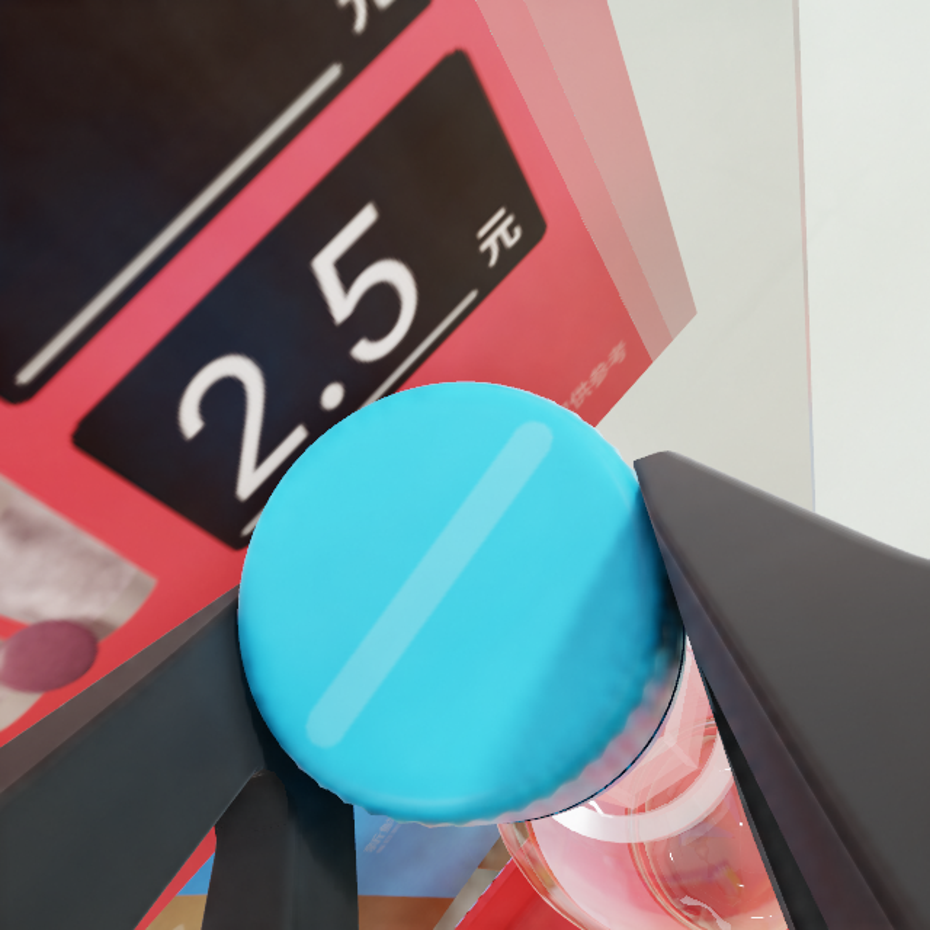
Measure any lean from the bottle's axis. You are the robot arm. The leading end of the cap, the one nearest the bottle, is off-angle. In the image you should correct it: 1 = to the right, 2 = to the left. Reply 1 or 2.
1
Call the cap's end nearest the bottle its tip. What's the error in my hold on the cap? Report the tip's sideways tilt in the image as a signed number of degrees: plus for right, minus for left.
-5°
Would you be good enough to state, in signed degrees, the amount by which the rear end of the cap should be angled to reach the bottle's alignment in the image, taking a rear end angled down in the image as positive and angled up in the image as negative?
-7°
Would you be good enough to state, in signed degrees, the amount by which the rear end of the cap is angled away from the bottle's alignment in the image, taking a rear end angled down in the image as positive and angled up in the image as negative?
+7°
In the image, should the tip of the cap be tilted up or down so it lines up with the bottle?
down
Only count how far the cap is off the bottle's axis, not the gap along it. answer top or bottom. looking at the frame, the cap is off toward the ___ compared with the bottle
bottom
